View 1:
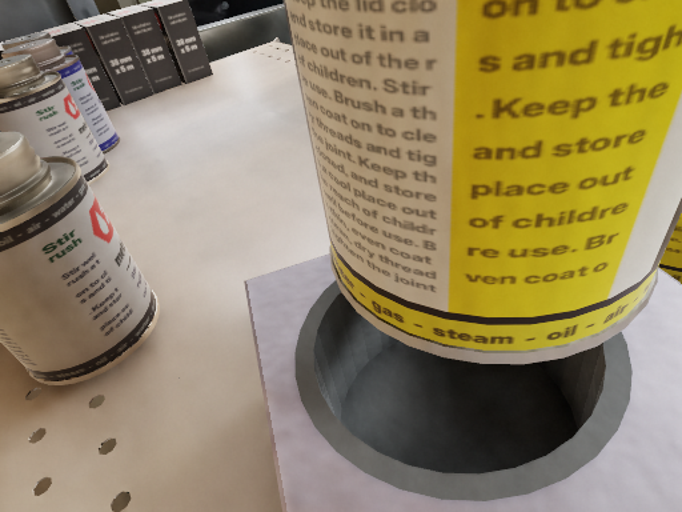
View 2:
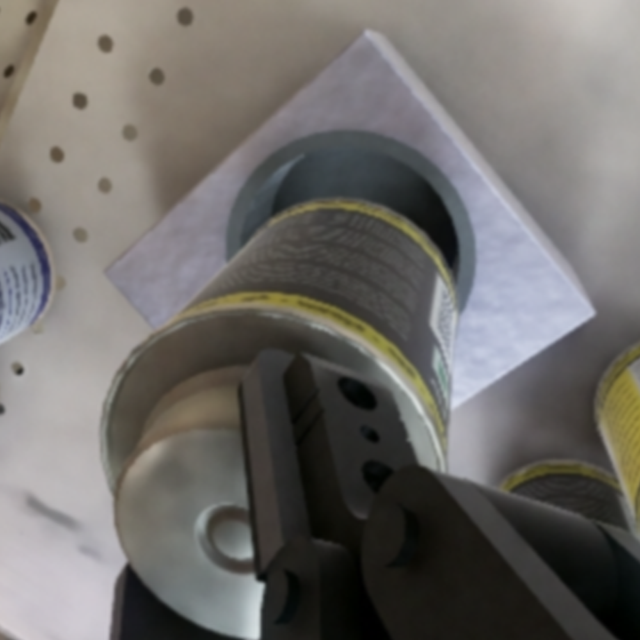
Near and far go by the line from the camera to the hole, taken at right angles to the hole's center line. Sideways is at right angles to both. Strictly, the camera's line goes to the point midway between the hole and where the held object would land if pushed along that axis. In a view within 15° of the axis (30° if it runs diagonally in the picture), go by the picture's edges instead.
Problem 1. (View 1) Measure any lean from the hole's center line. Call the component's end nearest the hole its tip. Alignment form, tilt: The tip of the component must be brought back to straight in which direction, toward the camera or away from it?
The tip must be brought back 1.6° toward the camera.
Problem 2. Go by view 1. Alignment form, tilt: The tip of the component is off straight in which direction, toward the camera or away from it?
The tip is off straight by 1.6° away from the camera.
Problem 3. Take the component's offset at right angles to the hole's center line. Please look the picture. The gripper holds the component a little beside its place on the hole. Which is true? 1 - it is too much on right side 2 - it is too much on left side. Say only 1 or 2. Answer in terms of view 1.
1
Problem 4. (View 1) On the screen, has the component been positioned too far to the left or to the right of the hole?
It has been positioned too far to the right.
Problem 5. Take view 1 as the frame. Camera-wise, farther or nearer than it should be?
Farther
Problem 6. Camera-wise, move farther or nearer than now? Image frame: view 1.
Nearer
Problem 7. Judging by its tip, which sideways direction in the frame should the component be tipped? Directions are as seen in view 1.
Right
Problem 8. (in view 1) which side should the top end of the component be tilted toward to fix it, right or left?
left
